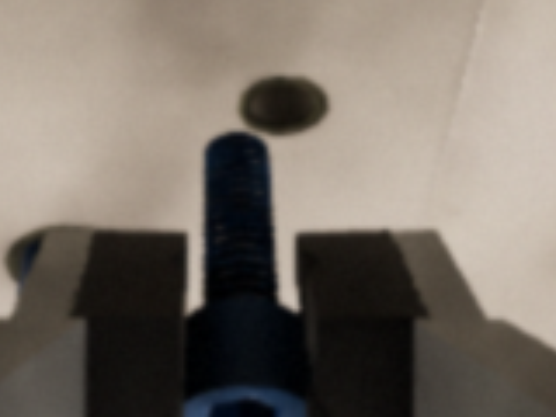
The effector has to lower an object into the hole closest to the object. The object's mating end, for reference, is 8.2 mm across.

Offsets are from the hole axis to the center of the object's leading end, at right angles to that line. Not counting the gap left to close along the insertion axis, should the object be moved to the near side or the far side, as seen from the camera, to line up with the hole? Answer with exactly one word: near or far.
far
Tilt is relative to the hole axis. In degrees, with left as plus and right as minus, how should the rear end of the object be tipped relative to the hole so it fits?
-2°
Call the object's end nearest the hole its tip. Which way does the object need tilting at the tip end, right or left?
Left
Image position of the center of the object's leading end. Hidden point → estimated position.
x=236, y=152
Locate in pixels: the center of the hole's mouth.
x=283, y=106
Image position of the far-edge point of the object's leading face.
x=239, y=171
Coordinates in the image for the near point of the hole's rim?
x=281, y=85
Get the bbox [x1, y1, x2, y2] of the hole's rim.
[250, 85, 314, 127]
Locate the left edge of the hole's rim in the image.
x=250, y=110
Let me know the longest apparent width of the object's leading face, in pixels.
66 px
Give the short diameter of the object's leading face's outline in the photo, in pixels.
40 px
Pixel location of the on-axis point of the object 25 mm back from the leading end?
x=244, y=380
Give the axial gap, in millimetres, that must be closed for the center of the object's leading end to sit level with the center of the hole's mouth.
9.4 mm
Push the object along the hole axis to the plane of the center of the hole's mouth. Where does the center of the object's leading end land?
x=232, y=90
